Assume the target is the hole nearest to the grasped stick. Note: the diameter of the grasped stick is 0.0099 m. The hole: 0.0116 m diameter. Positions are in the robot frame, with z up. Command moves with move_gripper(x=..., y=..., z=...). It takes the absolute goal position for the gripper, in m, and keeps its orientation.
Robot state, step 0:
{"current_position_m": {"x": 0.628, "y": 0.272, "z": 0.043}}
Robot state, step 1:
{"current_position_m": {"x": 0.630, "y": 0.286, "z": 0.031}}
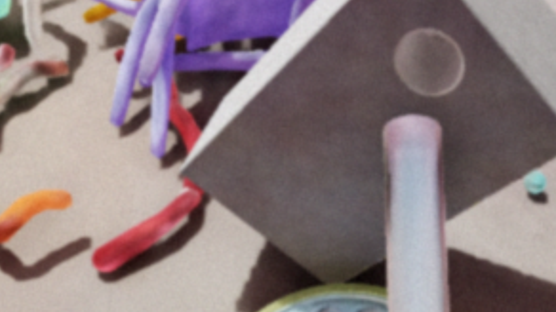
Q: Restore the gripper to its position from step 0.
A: move_gripper(x=0.628, y=0.272, z=0.043)
